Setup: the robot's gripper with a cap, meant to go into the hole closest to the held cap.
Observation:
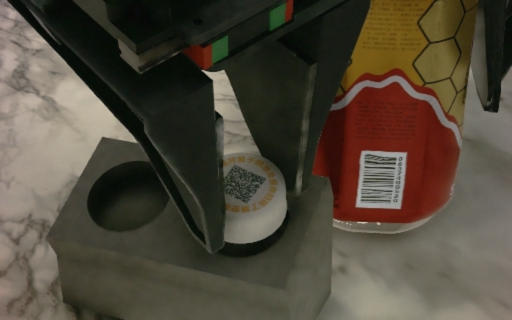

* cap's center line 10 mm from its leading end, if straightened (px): [235, 190]
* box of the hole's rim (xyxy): [199, 181, 288, 257]
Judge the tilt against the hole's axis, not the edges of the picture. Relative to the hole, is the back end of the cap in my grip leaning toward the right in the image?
Yes
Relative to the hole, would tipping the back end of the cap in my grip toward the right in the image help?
No
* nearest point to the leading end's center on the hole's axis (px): [240, 208]
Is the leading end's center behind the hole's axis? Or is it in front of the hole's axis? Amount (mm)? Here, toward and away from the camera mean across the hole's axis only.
0.3 mm behind
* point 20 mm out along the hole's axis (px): [231, 184]
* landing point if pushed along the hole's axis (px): [244, 217]
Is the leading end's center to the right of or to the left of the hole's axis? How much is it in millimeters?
0.4 mm right
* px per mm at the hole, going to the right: 2.9
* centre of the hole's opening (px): [244, 218]
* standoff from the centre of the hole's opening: 6.1 mm
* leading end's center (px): [241, 207]
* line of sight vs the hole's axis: 37 degrees
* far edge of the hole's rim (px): [232, 185]
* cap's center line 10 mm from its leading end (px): [241, 188]
